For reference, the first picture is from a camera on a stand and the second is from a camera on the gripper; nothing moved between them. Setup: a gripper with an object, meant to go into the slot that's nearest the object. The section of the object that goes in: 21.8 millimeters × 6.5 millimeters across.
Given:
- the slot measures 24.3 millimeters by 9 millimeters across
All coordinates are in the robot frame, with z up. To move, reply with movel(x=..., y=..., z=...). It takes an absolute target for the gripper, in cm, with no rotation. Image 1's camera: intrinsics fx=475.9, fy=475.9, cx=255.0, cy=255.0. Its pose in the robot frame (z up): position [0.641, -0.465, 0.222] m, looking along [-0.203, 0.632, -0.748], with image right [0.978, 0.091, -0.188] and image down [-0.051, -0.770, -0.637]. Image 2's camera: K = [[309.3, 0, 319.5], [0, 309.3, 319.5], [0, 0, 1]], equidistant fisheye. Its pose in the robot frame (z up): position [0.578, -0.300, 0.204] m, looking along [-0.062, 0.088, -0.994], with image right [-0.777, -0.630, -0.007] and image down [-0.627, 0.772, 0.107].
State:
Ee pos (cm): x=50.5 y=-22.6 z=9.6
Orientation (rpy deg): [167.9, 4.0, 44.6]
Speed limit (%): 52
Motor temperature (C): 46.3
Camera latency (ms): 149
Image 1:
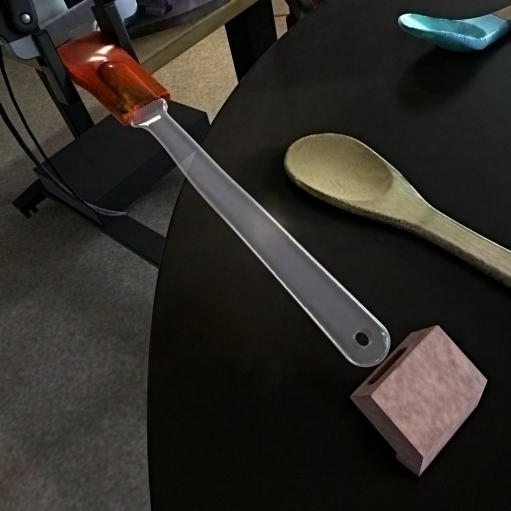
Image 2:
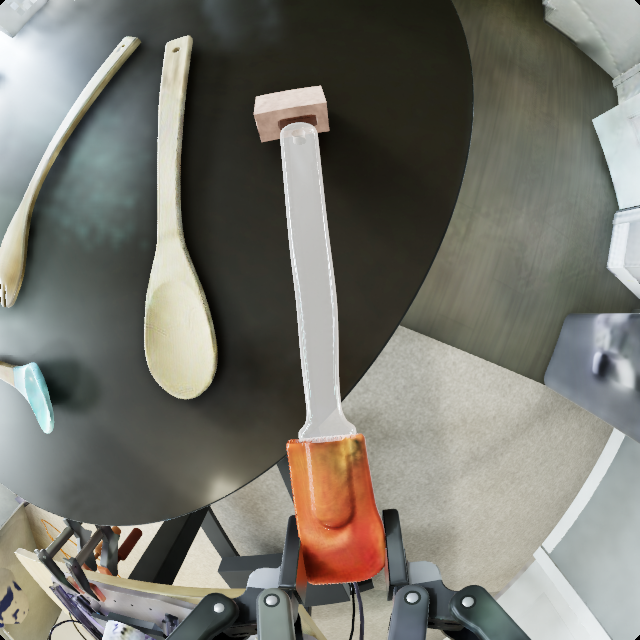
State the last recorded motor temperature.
46.3 C

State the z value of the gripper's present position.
9.6 cm
